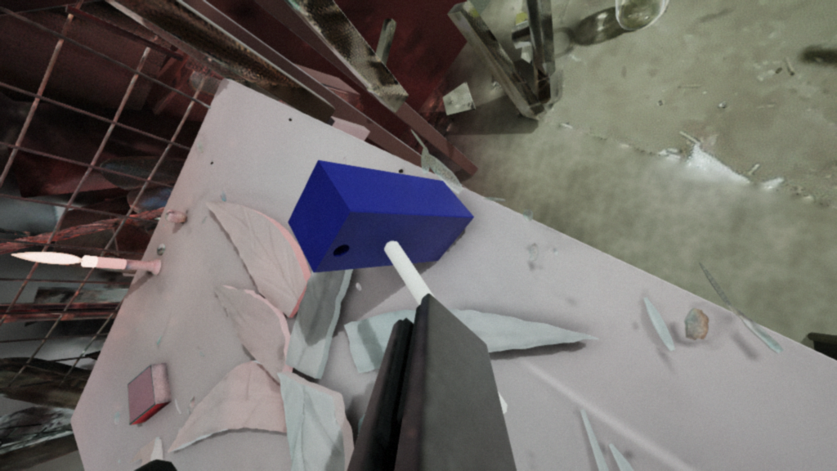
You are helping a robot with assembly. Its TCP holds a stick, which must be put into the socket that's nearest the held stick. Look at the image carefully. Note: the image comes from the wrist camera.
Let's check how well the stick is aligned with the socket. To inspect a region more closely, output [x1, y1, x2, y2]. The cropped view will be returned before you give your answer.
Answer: [300, 160, 450, 310]
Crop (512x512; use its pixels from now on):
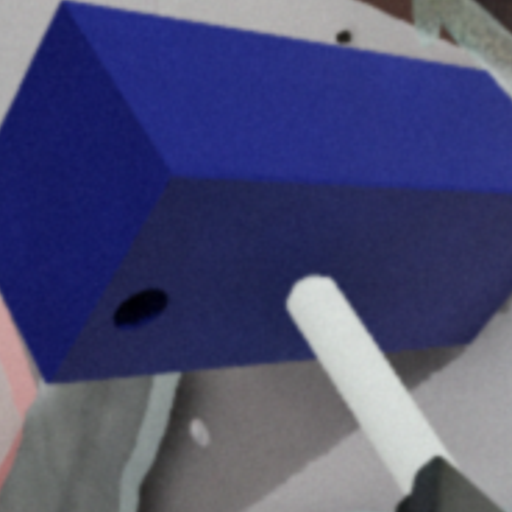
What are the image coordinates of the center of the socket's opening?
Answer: (140, 309)
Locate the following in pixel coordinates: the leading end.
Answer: (304, 286)
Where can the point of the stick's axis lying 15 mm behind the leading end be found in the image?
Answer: (362, 374)
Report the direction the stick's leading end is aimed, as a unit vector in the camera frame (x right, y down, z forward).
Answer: [-0.51, -0.72, 0.47]
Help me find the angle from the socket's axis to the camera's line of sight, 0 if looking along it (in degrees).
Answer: 58
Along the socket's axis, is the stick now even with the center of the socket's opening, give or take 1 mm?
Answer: no
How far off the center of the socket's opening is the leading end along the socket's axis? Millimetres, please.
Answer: 9 mm
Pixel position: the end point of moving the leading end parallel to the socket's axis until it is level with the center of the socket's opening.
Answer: (273, 238)
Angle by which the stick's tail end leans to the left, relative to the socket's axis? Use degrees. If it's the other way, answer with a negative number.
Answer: 1
